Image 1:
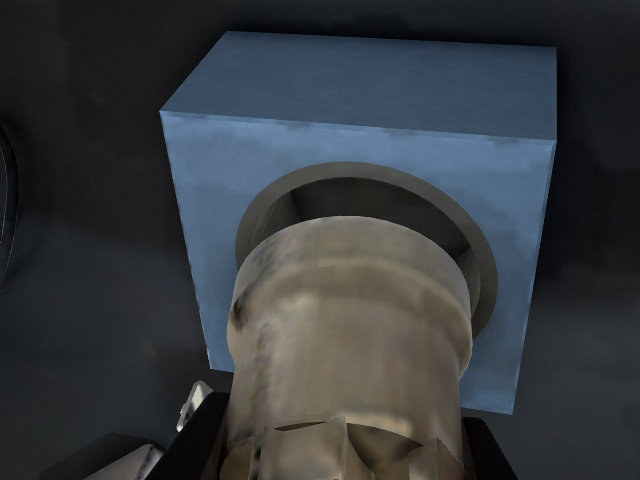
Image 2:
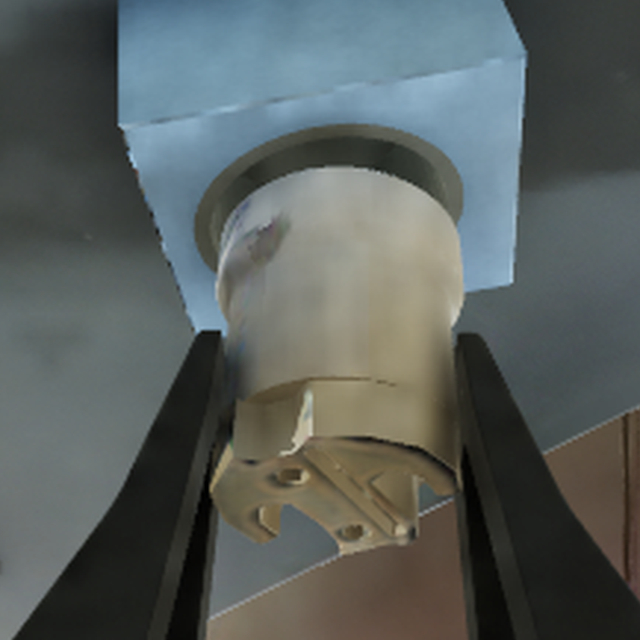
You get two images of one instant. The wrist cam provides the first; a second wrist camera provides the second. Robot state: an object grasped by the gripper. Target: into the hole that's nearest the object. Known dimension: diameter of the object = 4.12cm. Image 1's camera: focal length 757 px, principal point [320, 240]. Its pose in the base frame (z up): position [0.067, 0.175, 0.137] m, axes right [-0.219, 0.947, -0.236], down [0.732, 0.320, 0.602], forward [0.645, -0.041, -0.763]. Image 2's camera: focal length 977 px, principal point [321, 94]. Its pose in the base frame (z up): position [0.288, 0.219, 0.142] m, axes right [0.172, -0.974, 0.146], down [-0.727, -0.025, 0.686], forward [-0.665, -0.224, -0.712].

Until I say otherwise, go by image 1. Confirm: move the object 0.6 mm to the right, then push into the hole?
No. Tilt the object's back end 10 degrees to the left and 2 degrees toward the viewer, pivoting on its leading end. Then make that move, and push it straight in.
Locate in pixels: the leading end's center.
[351, 302]
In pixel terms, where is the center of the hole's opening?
[361, 277]
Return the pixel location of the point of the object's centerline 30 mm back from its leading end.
[341, 453]
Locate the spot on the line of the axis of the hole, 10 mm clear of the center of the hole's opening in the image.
[350, 314]
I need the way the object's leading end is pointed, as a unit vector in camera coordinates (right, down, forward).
[0.08, -0.67, 0.74]
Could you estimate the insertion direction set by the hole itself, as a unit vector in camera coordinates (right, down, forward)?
[0.24, -0.60, 0.76]
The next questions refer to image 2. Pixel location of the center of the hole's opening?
[330, 221]
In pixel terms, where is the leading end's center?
[340, 249]
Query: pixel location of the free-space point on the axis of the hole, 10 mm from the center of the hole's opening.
[339, 267]
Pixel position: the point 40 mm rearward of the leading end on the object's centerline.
[339, 470]
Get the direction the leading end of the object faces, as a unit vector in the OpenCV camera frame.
[0.02, -0.65, 0.76]
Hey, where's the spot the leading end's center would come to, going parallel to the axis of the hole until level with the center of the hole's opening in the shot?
[334, 219]
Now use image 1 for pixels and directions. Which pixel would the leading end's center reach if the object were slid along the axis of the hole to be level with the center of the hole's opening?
[358, 278]
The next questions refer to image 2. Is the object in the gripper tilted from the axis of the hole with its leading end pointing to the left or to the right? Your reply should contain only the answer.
right
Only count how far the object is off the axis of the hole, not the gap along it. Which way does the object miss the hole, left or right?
right
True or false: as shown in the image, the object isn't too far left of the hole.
True
